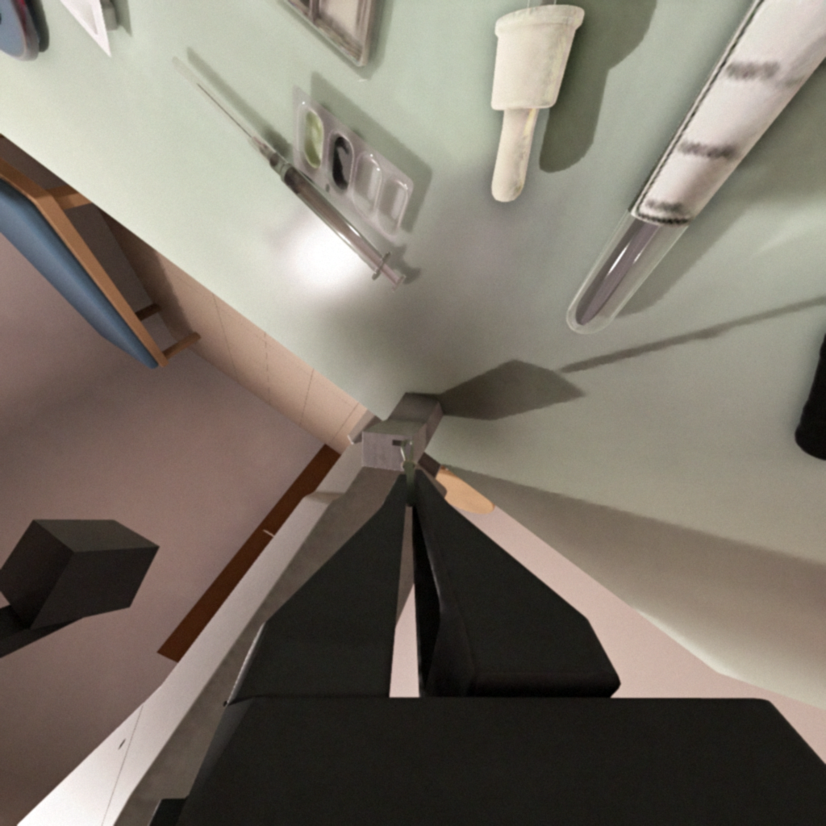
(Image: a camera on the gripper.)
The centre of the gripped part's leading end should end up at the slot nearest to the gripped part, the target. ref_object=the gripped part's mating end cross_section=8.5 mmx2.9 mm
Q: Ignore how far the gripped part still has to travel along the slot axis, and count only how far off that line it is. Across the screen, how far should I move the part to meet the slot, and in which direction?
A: 6.3 mm to the left
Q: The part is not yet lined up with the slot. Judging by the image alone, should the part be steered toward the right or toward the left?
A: Toward the left
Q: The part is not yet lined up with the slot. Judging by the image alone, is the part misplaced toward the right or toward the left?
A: Toward the right
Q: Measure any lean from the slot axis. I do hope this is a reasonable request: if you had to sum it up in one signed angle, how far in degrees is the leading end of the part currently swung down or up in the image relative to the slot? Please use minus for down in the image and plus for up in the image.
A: +2.2°
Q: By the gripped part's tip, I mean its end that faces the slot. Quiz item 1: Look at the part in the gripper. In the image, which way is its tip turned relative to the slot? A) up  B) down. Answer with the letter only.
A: A
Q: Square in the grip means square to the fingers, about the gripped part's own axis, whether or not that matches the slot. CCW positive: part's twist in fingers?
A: +7.8°
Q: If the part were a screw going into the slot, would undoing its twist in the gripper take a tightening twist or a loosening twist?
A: It would take a tightening twist of 7.8 degrees.
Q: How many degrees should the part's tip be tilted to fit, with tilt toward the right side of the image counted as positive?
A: 14.9°
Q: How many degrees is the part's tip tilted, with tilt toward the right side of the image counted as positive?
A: -14.9°
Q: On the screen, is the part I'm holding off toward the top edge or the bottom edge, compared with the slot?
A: top
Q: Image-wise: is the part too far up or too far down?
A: Too far up
